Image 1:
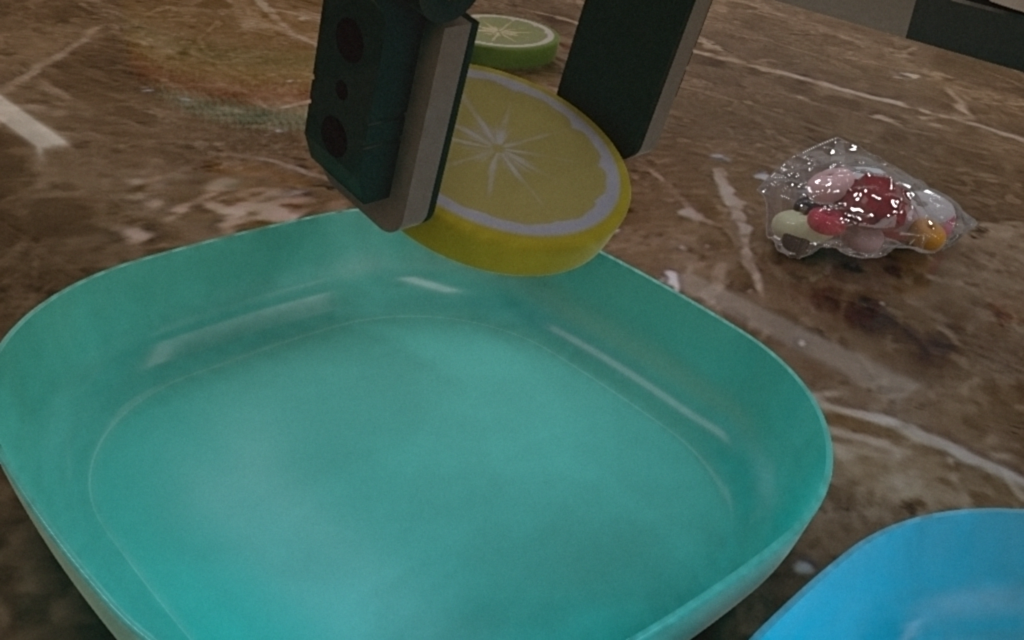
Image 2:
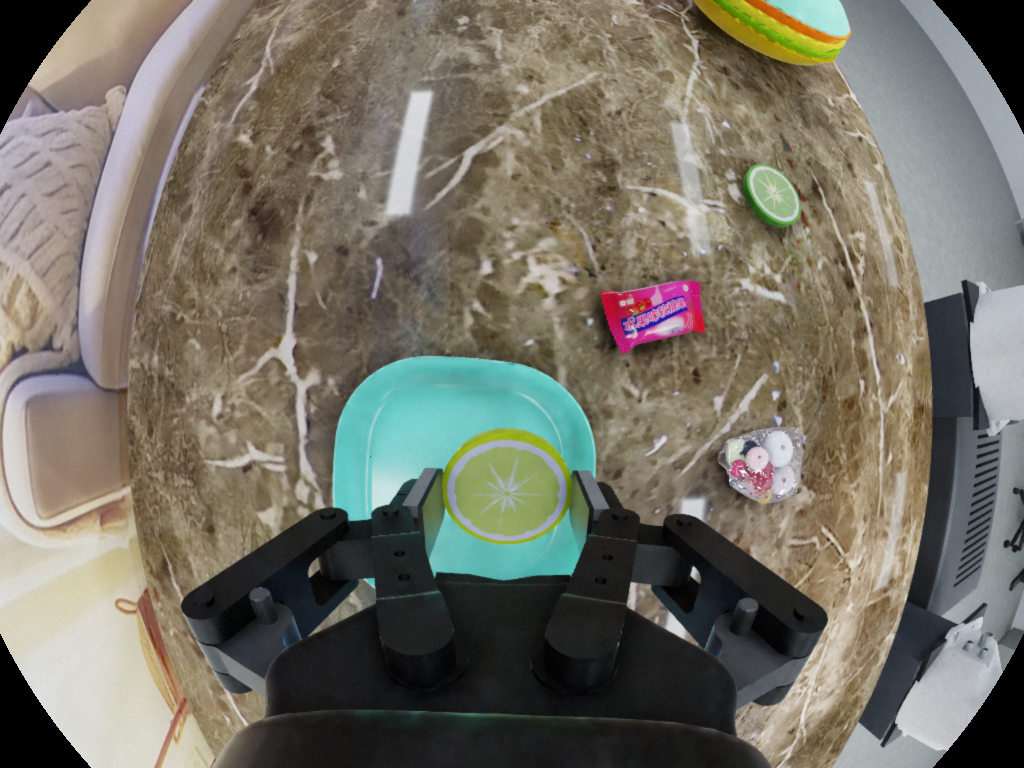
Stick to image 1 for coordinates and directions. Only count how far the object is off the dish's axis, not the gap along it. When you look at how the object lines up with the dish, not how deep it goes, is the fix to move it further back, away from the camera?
No

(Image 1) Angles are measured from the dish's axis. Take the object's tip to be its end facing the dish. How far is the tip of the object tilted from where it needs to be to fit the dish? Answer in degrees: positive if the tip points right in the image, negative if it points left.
-13°

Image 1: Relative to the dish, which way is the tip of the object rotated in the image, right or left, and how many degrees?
Left, 13 degrees

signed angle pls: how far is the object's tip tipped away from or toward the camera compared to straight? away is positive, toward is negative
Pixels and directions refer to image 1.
+14°

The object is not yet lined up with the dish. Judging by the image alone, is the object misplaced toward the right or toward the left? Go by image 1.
Toward the right

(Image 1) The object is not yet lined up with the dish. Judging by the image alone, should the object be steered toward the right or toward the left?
Toward the left
